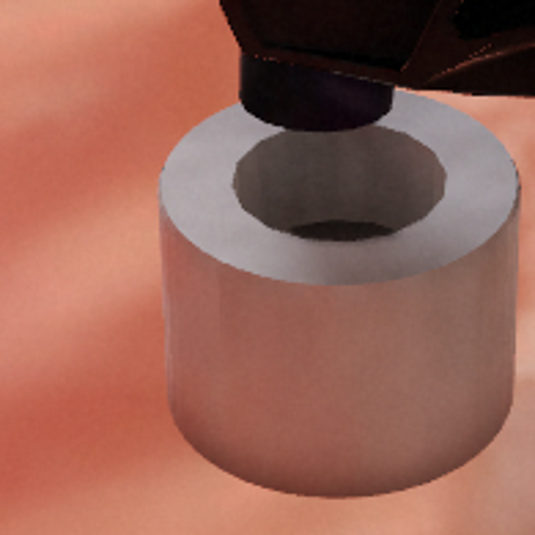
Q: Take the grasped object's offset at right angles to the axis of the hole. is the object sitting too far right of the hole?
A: no
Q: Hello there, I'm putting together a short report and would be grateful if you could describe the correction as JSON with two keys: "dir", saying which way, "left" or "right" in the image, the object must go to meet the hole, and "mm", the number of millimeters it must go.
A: {"dir": "right", "mm": 2.1}
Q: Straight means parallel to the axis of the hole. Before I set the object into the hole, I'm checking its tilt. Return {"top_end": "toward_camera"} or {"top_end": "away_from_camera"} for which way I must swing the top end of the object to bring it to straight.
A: {"top_end": "toward_camera"}
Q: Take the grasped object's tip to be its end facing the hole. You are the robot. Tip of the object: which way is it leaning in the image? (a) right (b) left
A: b
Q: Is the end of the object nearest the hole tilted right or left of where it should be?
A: left
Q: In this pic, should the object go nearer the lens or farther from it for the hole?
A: Nearer
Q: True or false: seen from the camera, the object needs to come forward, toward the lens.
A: True
